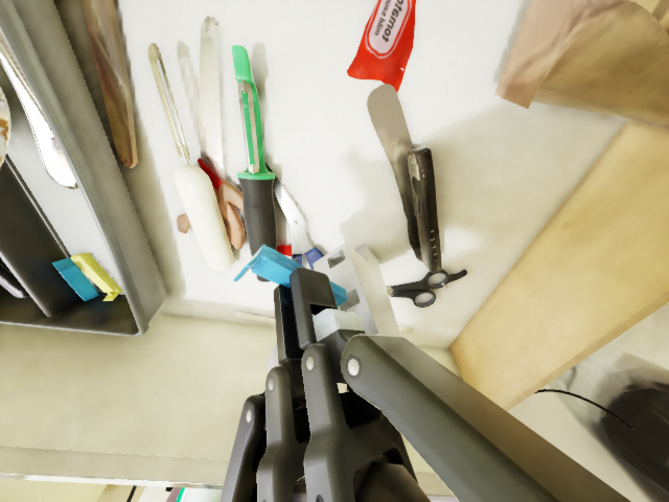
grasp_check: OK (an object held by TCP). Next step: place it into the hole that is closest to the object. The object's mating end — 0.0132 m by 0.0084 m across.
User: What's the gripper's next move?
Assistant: Swing the object's tail end 15 deg to the near side, pivoting on its leading end. Shift the object 2.2 mm toward the top of the picture and 4.4 mm to the far side. Then slide it straight in.
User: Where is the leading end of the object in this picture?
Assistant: [339, 299]
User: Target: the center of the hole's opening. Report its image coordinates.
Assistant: [348, 300]
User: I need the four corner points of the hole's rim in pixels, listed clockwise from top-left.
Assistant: [337, 298], [355, 288], [360, 302], [341, 312]
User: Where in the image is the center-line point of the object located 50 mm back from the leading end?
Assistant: [267, 263]
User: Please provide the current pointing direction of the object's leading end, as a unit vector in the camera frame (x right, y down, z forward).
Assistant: [0.73, 0.48, 0.49]
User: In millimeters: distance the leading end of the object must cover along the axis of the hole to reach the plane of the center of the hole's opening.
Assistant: 15.0 mm
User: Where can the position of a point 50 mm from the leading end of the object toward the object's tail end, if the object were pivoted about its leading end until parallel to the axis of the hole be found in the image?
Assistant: [277, 269]
